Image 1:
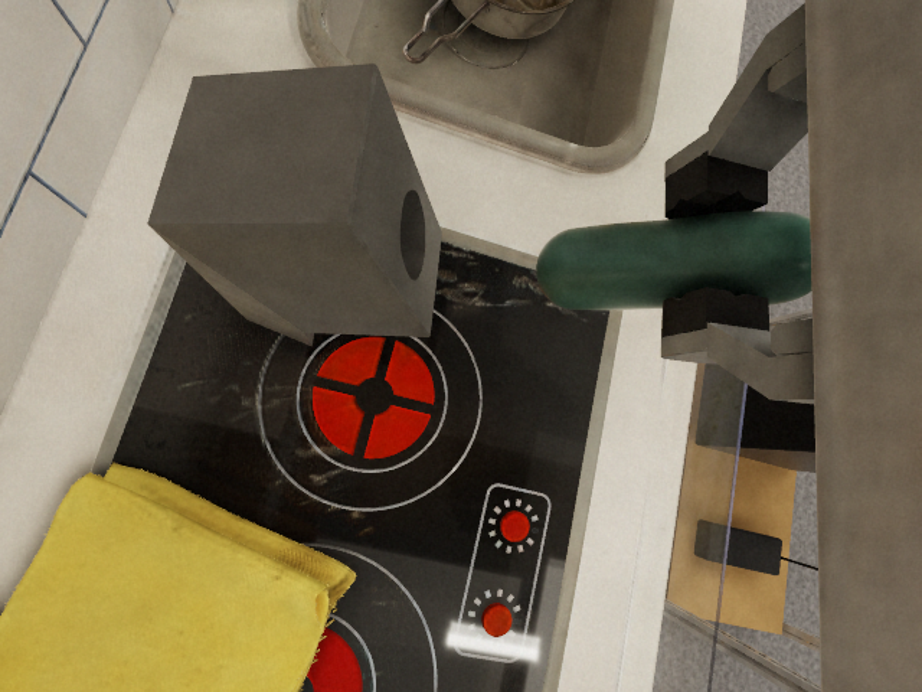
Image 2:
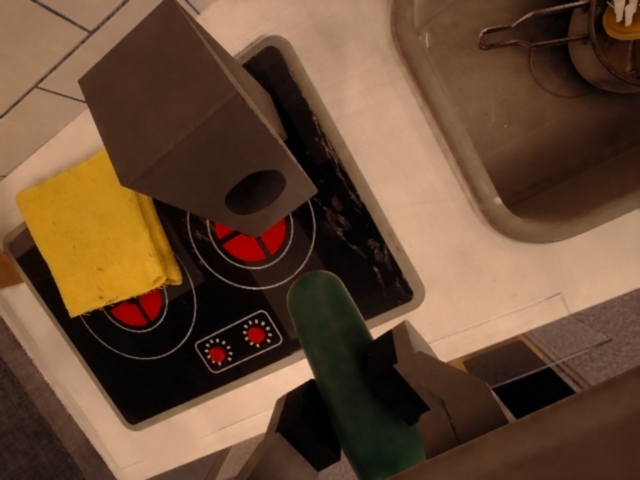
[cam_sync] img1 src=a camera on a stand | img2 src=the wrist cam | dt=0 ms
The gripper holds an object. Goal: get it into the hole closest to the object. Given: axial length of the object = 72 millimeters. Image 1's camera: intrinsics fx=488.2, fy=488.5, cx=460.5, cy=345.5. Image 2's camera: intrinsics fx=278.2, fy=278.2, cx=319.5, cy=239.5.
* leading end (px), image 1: (537, 271)
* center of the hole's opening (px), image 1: (413, 234)
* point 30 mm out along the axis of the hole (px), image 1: (519, 234)
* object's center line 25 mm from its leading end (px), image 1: (626, 266)
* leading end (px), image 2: (306, 276)
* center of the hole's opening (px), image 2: (257, 193)
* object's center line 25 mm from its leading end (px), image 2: (333, 333)
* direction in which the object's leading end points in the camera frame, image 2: [-0.41, -0.75, 0.52]
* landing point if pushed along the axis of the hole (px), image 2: (266, 210)
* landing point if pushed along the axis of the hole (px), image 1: (424, 269)

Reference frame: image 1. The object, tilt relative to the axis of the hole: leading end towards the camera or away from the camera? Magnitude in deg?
13° away

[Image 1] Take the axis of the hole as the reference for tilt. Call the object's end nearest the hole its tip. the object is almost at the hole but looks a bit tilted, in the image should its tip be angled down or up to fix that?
its tip should be angled up.

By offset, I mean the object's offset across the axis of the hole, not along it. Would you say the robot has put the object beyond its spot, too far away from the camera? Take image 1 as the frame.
Yes

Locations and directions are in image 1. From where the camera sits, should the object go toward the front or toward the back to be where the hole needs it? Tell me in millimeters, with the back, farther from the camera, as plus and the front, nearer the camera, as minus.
-10.8 mm
